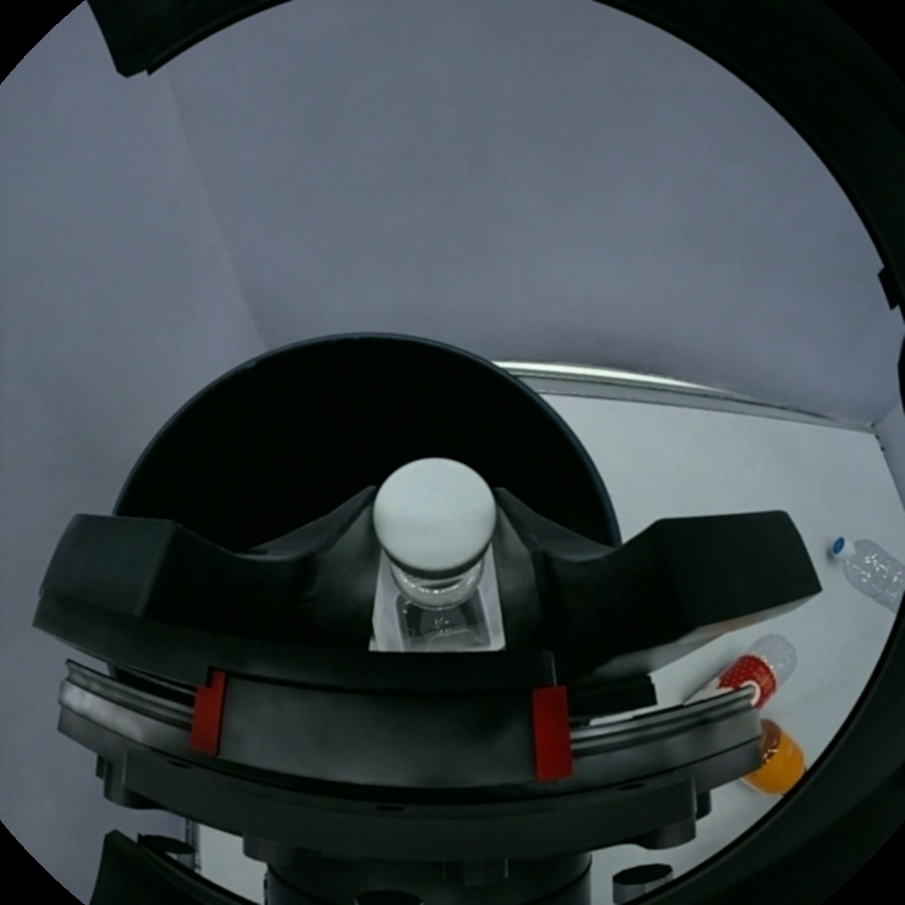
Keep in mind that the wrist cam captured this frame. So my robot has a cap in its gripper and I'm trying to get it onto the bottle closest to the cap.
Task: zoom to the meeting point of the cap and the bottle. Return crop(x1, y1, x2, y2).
crop(350, 440, 540, 630)
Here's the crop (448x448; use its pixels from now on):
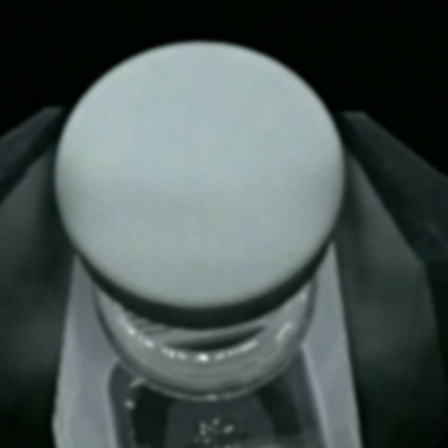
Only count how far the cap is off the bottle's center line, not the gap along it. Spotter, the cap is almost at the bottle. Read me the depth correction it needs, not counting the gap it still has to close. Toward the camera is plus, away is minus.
+1.5 mm
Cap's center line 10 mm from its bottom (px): (199, 172)
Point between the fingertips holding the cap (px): (201, 100)
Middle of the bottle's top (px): (201, 260)
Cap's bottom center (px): (201, 199)
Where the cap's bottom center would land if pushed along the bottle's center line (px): (205, 251)
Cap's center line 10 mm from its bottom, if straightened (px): (199, 172)
